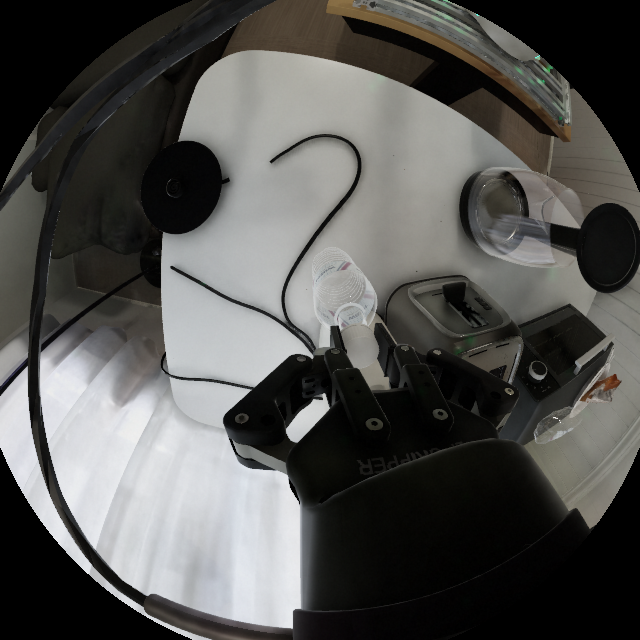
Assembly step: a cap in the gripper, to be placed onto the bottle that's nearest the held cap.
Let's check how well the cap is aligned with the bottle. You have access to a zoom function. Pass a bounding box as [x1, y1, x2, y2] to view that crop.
[300, 300, 400, 400]
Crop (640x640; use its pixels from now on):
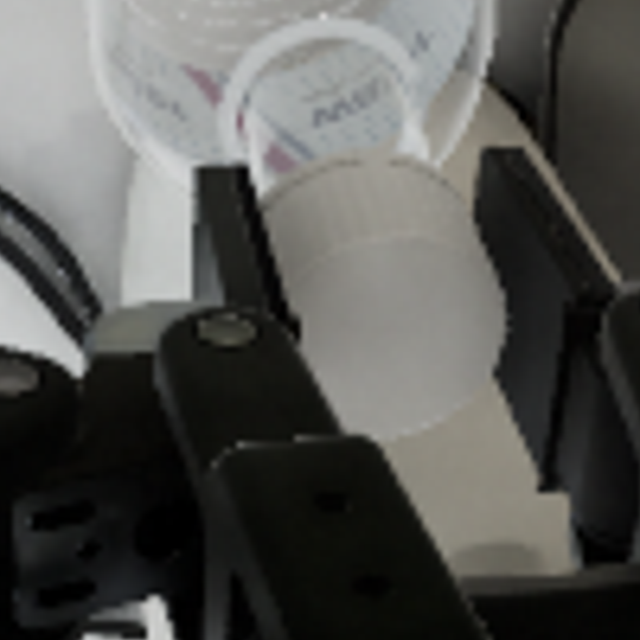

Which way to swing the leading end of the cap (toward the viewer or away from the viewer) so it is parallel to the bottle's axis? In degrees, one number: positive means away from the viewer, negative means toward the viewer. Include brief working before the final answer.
Leading end at (356,253)
10 mm back along its center line: (372,302)
If it were straight, that would be at (371,302)
The difference has a component of 0.6 px toward the viewer
At about 7.34 px/mm, that's 0.6 / 7.34 = 0.1 mm
Its tail end leans asin(0.1 / 10) = 1° that way, so its leading end points away from the viewer
Final answer: -1

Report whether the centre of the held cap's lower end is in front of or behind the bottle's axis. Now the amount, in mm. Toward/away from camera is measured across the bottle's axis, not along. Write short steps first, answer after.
Leading end at (356,253), bottle at (344,177)
Gap along the axis ≈ 19.2 mm
Pushed straight on, it lands at (329,171)
Its miss has a component of 11.1 px toward the viewer
Scale that way ≈ 6.78 px/mm
Offset = 11.1 / 6.78 = 1.6 mm
Final answer: 1.6 mm in front

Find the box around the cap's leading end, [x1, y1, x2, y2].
[237, 148, 471, 351]

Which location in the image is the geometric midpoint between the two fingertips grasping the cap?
(356,236)

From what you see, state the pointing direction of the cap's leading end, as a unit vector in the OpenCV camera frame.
[-0.05, -0.46, 0.89]

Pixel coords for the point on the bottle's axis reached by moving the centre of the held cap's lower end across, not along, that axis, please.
(373,260)
